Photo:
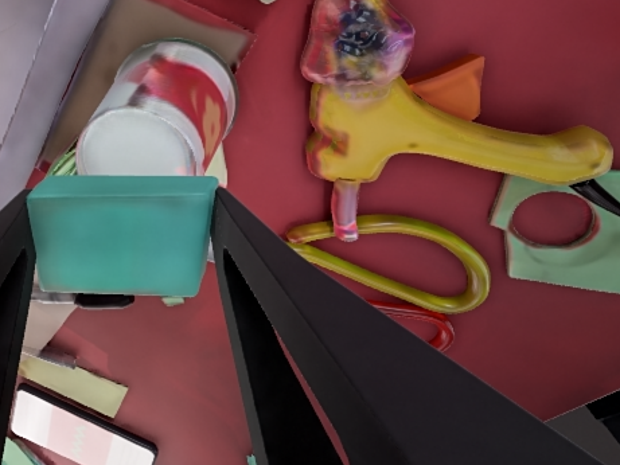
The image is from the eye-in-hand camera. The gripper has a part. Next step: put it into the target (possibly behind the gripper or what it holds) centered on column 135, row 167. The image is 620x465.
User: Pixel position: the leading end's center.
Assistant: (129, 227)
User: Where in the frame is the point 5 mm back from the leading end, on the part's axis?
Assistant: (129, 241)
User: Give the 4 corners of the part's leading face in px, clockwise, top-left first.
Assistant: (41, 173), (219, 174), (204, 272), (55, 269)
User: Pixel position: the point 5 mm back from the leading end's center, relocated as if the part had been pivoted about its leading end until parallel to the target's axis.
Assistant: (125, 239)
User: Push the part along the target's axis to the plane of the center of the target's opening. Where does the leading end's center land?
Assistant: (156, 145)
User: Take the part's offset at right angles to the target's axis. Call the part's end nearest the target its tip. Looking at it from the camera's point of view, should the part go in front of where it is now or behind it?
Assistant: behind
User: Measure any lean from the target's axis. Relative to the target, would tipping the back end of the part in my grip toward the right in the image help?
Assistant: No
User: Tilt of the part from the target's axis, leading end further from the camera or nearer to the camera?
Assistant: Nearer
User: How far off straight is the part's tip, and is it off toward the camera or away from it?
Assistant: 5°, toward the camera
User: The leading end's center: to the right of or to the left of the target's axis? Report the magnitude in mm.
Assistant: Right, 5.0 mm
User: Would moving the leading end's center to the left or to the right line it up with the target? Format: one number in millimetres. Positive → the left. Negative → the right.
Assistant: 5.0
